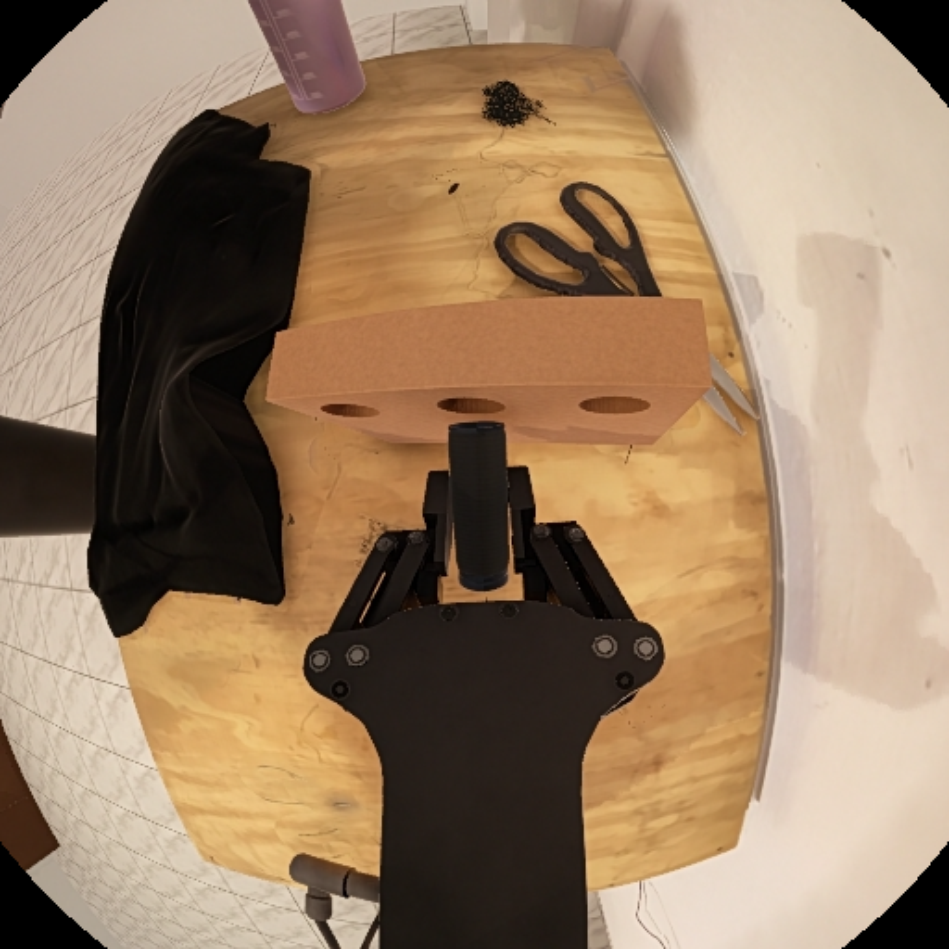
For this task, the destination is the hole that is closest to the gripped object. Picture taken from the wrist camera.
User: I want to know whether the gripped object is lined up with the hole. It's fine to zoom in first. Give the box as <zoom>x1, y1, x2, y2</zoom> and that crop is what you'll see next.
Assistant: <zoom>340, 320, 650, 630</zoom>
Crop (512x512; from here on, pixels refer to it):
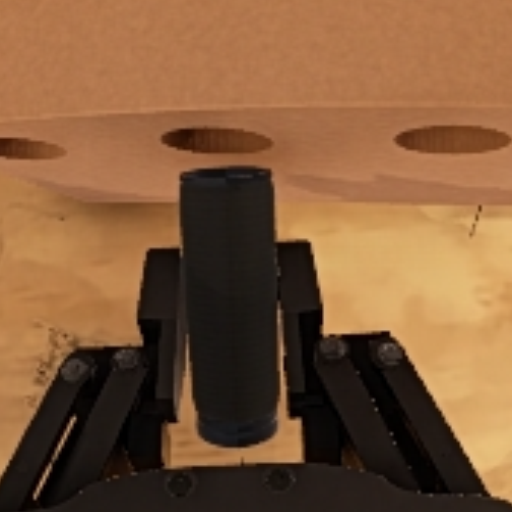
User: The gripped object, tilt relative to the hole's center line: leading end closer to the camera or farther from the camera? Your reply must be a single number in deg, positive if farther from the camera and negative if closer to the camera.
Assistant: -18
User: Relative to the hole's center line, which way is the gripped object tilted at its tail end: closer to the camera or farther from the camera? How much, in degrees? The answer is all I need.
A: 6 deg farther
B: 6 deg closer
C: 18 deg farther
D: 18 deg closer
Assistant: C
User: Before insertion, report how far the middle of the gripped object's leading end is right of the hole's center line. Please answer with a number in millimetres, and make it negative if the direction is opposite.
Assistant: 2.1
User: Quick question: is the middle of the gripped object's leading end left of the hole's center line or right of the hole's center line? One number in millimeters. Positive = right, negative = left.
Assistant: 2.1
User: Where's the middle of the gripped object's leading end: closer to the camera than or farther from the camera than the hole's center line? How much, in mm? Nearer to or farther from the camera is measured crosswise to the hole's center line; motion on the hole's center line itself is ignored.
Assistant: Hard to tell from this view: somewhere between 1.0 mm closer and 10.0 mm farther. I'd look again from closer, or from another side.
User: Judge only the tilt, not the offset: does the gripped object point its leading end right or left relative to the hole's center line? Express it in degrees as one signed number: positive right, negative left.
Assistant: -5
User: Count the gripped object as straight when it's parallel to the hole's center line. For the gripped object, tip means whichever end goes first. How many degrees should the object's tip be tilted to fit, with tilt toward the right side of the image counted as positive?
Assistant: 5°
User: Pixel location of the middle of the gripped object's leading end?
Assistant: (225, 172)
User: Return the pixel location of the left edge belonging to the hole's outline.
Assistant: (159, 139)
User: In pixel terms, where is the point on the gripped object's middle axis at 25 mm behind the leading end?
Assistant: (231, 288)
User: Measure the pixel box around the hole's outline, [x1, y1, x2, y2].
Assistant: [159, 127, 273, 154]
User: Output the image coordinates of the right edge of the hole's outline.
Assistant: (273, 144)
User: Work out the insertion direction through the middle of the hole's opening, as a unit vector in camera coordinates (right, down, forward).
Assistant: [0.04, -1.00, 0.07]
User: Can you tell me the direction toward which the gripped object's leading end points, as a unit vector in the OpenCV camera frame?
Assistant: [-0.05, -0.97, -0.24]
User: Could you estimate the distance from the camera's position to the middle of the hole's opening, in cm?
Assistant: 14.0 cm
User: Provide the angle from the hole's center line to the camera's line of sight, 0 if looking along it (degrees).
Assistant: 77
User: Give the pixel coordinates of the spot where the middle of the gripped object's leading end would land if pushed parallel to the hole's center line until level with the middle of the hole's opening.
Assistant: (226, 144)
